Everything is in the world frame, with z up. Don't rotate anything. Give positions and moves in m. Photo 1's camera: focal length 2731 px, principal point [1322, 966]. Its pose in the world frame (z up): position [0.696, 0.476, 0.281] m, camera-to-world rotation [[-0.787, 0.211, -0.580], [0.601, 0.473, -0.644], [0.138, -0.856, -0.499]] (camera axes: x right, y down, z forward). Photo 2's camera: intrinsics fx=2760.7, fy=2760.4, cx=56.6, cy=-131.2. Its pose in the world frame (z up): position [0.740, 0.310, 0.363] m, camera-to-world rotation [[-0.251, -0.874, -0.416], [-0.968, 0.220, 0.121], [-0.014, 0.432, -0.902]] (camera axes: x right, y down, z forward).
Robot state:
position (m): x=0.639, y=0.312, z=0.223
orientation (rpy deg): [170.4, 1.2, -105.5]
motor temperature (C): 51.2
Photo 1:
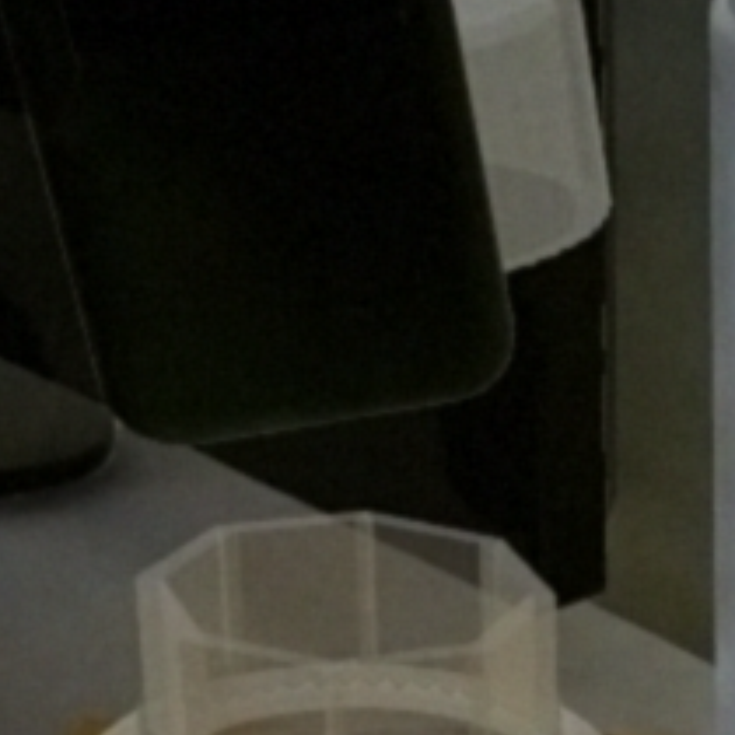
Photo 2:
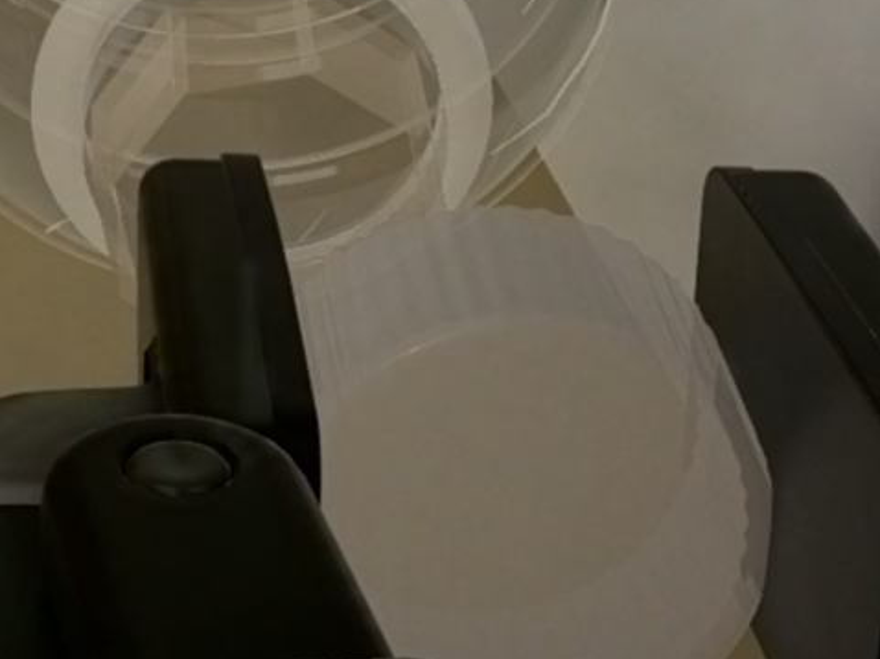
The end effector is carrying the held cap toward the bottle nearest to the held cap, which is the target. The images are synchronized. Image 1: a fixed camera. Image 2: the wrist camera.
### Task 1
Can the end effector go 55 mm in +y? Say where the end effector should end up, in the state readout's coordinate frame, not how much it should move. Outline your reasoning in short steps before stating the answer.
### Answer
Now at x=0.639, y=0.312, z=0.223
Move by x=0.000, y=0.055, z=0.000
x: 0.639 + 0.000 = 0.639
y: 0.312 + 0.055 = 0.367
z: 0.223 + 0.000 = 0.223
Answer: x=0.639, y=0.367, z=0.223

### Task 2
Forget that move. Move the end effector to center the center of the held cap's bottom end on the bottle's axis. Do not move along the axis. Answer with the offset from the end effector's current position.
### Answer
x=0.006, y=0.011, z=0.000
